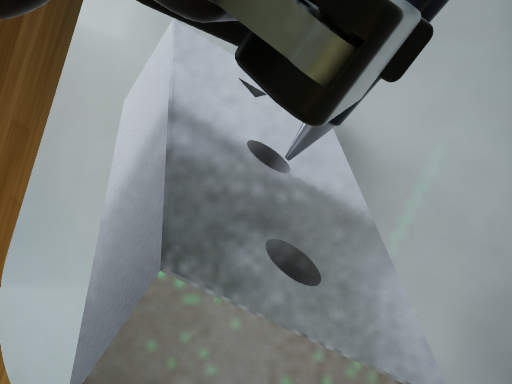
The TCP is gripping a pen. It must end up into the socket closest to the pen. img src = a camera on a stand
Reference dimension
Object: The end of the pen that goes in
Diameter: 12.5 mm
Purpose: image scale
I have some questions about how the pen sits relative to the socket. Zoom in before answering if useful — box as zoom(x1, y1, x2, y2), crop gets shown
zoom(230, 120, 340, 230)
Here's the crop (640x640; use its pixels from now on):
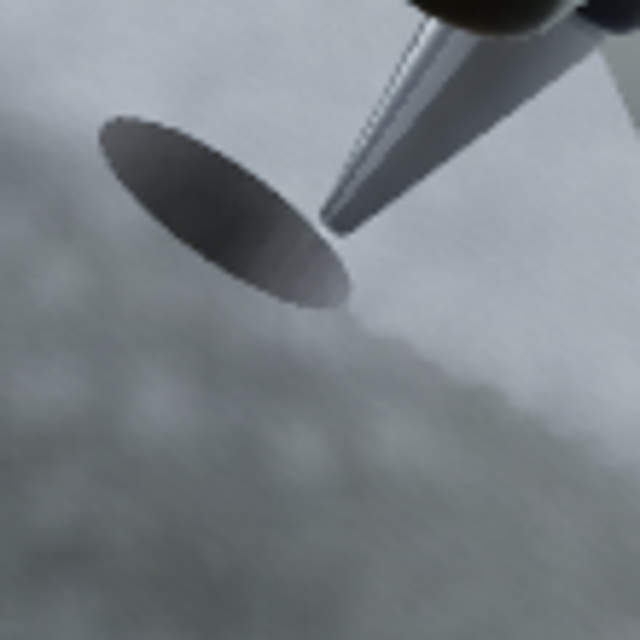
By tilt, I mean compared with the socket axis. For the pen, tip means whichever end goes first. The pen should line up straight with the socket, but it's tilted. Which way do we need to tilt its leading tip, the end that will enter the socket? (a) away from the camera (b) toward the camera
a
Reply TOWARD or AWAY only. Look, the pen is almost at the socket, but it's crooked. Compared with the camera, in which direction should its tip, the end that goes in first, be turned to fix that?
AWAY
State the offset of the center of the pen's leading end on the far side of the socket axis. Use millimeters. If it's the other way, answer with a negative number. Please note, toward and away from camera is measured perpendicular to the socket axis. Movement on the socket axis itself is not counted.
-4.0
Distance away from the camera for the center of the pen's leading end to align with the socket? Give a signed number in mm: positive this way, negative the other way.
4.0
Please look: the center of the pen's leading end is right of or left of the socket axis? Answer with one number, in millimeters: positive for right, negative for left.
5.5
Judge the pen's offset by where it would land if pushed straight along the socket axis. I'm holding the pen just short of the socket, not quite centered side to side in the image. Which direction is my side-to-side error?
Rightward.
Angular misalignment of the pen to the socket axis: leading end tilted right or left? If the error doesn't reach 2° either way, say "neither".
left
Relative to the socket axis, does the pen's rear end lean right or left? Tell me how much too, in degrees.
5° right
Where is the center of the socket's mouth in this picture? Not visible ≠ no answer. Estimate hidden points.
(226, 212)
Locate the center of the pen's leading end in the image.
(329, 229)
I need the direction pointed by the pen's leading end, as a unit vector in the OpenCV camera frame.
[-0.63, 0.73, 0.27]
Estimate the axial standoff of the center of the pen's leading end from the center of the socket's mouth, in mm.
4.2
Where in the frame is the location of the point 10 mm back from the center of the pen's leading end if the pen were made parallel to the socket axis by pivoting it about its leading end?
(426, 95)
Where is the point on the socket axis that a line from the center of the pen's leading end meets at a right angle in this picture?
(265, 158)
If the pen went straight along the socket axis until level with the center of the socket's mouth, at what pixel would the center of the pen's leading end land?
(289, 284)
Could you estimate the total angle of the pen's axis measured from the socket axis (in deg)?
8
